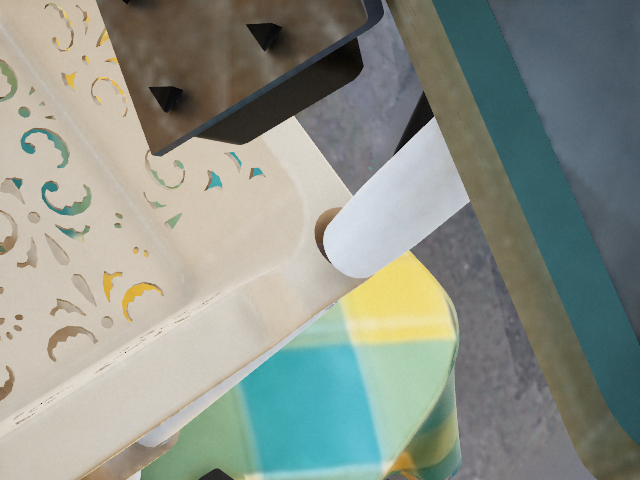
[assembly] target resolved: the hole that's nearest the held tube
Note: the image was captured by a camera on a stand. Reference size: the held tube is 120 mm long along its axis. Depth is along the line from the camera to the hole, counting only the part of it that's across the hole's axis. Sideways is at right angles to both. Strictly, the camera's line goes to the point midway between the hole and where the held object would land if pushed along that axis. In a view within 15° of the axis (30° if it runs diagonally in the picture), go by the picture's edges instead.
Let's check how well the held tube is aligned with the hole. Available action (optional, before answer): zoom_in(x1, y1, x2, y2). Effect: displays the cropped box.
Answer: zoom_in(270, 100, 530, 360)
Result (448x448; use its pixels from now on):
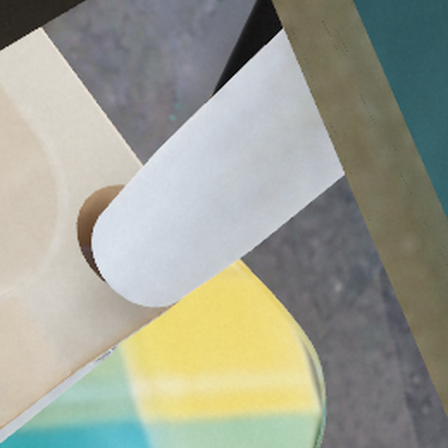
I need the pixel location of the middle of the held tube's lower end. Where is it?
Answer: (143,254)
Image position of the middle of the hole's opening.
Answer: (131,240)
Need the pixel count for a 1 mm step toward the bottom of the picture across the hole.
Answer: 7.5
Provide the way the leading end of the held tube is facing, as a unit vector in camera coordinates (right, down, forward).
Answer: [-0.43, 0.40, 0.81]
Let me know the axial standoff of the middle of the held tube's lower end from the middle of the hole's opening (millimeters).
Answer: 8.0
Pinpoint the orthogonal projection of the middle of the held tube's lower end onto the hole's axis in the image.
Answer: (159,215)
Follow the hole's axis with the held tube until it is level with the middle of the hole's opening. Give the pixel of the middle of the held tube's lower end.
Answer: (115,278)
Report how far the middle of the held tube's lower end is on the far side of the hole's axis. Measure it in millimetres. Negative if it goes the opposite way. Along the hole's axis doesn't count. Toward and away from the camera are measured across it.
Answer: -6.2
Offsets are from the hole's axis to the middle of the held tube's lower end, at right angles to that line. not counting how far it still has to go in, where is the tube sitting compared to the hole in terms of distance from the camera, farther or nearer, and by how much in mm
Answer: nearer, 6.2 mm
